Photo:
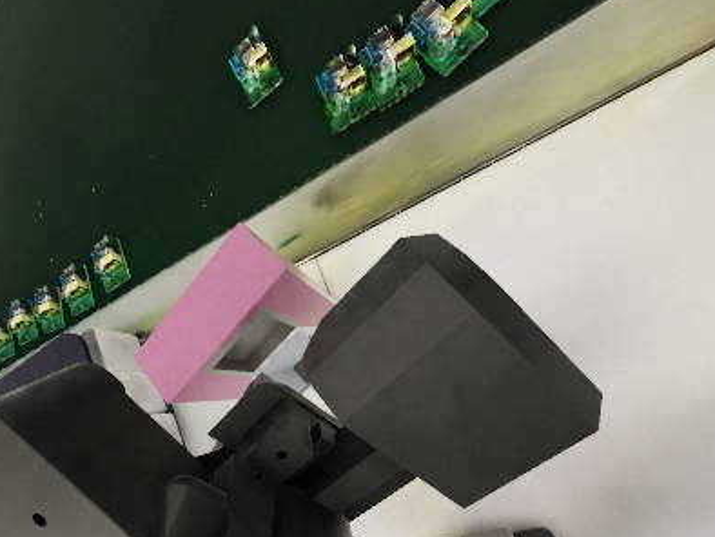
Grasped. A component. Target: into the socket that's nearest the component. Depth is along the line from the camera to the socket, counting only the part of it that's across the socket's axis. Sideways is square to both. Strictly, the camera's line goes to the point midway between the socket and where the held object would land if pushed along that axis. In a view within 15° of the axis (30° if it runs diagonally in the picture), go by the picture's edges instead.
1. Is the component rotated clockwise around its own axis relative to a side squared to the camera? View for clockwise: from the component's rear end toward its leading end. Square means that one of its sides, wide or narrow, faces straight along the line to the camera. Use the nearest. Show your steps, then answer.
Across its leading end, its midline runs from (272, 369) to (317, 324)
Square to the camera, that would run from (269, 369) to (319, 325)
So it's rolled about 19° anticlockwise
Answer: no
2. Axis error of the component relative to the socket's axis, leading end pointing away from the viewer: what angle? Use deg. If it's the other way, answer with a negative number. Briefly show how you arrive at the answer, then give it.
If it were straight, the component would be seen about 72° from end-on
It's seen about 76° from end-on
Its rear end leans 76 - 72 = 4° away from the viewer, so its leading end points toward the viewer
Answer: -4
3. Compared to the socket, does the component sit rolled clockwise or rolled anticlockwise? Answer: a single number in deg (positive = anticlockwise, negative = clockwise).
+7
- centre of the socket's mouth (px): (257, 346)
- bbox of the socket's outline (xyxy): [212, 313, 296, 372]
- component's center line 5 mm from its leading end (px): (300, 355)
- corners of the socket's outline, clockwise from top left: (261, 313), (296, 327), (253, 372), (212, 369)
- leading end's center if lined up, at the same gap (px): (274, 366)
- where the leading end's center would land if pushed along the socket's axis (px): (276, 328)
